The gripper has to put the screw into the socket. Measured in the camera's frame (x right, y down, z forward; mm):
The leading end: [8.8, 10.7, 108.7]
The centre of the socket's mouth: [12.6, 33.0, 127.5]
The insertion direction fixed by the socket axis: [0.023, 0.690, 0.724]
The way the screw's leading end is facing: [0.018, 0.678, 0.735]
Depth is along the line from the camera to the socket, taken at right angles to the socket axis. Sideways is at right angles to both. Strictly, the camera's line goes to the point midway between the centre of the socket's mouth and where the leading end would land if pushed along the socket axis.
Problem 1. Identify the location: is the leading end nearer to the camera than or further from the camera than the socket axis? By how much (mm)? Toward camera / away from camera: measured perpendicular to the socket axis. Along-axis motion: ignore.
Further, 2.7 mm
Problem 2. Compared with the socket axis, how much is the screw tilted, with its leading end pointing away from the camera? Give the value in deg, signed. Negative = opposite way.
1
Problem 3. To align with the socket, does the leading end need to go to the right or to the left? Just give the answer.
Right
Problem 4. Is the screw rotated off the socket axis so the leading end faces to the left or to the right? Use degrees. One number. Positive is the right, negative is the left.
0
